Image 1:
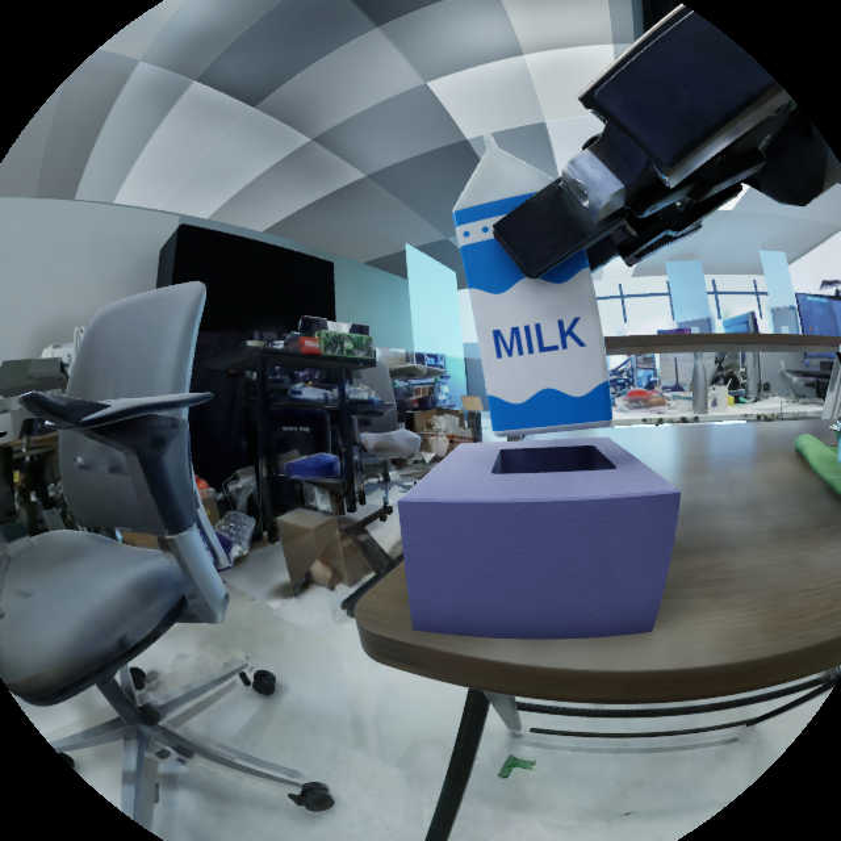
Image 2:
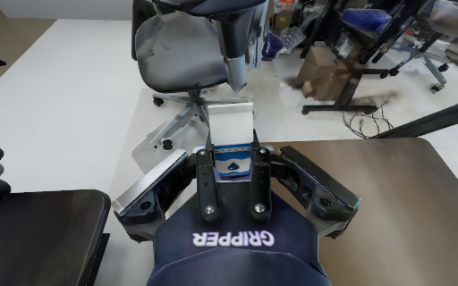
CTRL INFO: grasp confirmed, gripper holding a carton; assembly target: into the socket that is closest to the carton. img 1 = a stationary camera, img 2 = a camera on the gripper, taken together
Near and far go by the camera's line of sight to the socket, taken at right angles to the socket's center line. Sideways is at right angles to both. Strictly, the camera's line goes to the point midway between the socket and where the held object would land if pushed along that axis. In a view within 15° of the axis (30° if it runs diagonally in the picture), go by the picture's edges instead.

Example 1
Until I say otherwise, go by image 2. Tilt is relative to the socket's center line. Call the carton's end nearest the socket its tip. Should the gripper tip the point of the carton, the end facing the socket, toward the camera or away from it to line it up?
Away from it
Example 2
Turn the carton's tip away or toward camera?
away
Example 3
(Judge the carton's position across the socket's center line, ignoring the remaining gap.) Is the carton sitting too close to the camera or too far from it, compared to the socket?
Too close
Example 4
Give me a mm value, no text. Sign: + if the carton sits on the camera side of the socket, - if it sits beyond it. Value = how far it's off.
2
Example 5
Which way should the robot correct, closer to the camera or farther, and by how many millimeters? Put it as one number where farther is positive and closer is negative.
+2 mm
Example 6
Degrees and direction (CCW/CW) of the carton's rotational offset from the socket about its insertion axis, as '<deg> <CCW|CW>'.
8 CW
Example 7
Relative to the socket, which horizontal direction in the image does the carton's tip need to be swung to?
Left
